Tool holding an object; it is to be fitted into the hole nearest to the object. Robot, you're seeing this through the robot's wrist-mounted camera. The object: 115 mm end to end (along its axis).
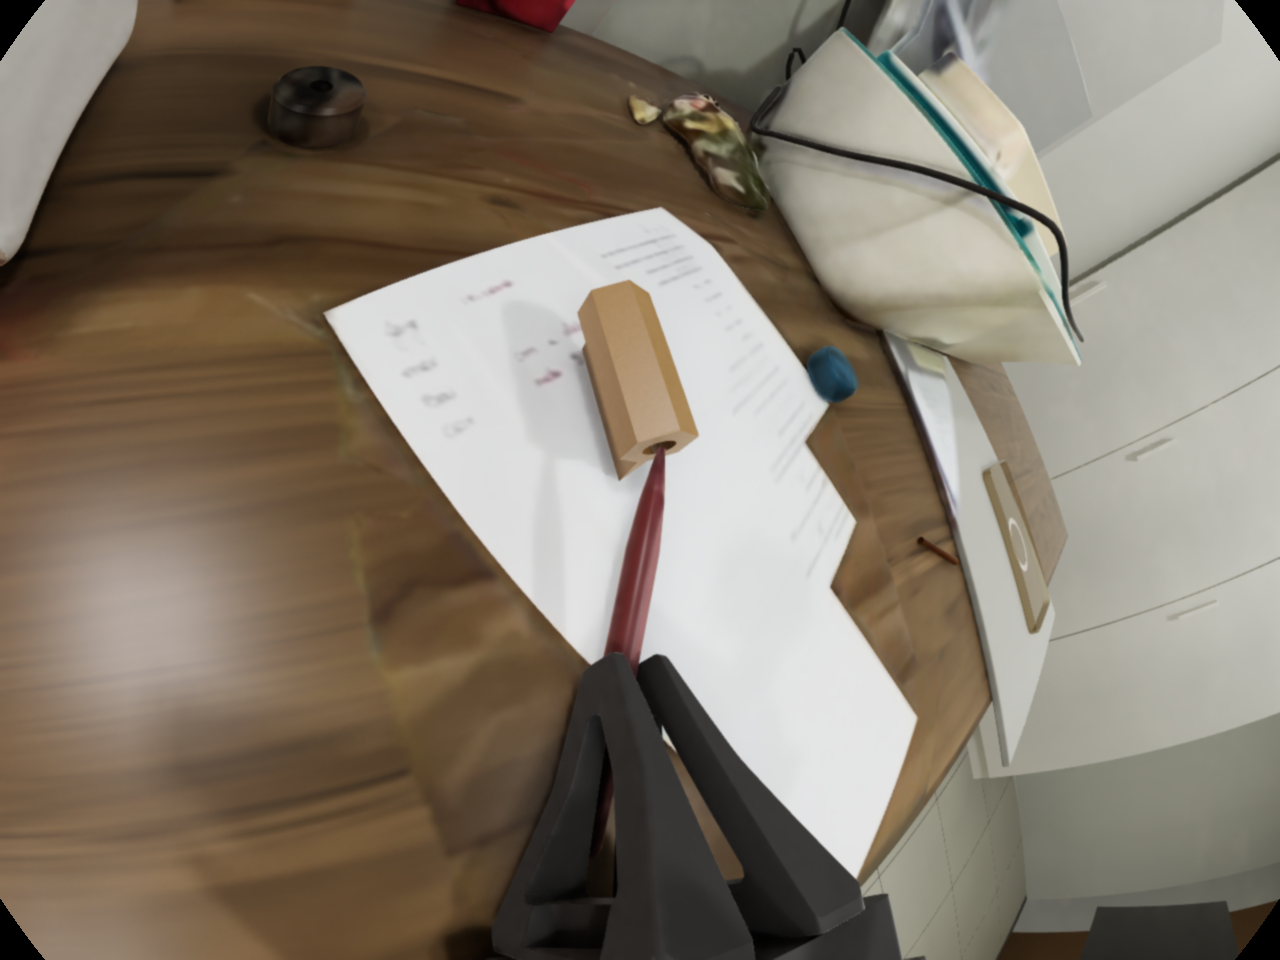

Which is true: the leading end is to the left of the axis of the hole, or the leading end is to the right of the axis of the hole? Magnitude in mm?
right, 0.9 mm

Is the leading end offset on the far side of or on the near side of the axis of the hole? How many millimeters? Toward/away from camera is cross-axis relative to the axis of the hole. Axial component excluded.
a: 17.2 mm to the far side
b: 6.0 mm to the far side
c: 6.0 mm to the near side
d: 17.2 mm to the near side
c

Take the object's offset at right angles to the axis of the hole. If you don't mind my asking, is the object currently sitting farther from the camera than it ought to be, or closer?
closer

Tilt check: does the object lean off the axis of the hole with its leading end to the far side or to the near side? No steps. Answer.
far side

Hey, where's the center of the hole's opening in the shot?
(659, 447)

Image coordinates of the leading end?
(662, 446)

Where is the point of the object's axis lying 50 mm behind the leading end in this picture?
(628, 625)

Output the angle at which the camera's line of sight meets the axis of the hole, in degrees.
74 deg

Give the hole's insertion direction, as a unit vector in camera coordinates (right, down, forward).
[-0.28, -0.93, 0.24]

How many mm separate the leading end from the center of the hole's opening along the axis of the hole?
1.6 mm

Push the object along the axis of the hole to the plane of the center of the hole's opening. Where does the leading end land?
(660, 441)
